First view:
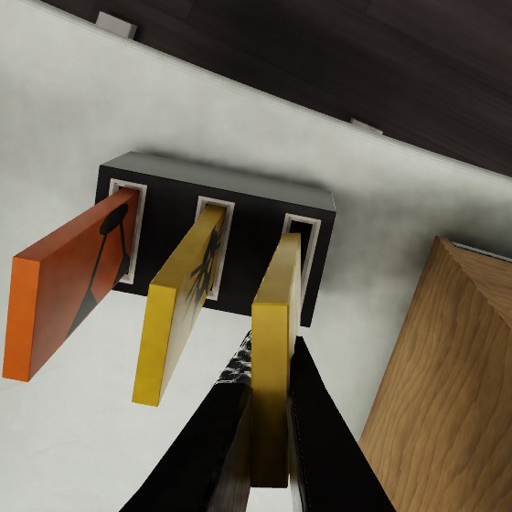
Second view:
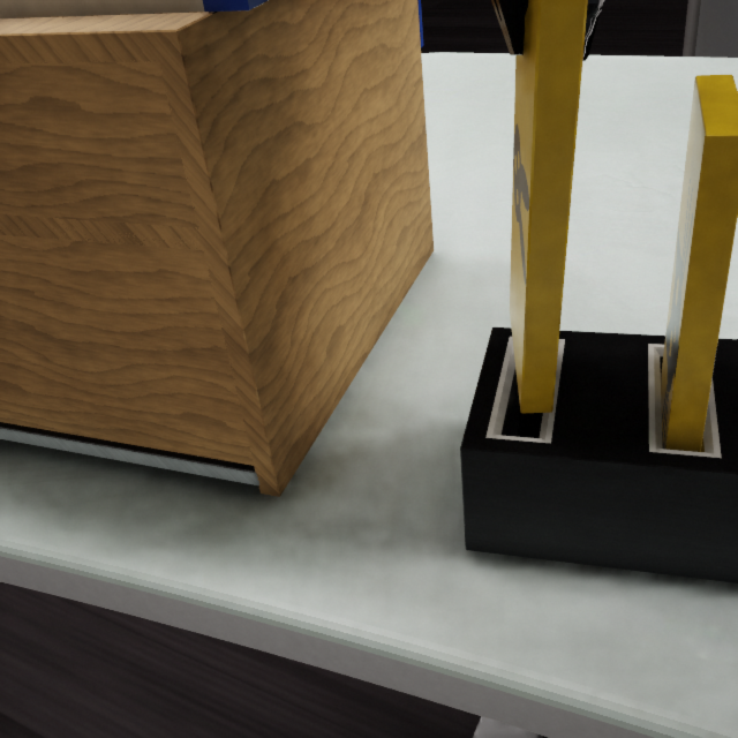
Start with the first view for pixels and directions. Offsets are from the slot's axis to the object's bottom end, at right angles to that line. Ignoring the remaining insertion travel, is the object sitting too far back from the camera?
Yes.
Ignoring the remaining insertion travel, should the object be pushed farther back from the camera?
No.
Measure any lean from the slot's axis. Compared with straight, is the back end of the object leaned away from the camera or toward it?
Toward the camera
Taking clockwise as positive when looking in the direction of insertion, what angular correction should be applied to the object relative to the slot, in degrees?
11°
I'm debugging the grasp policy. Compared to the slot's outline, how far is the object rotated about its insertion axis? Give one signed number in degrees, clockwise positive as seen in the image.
-11°
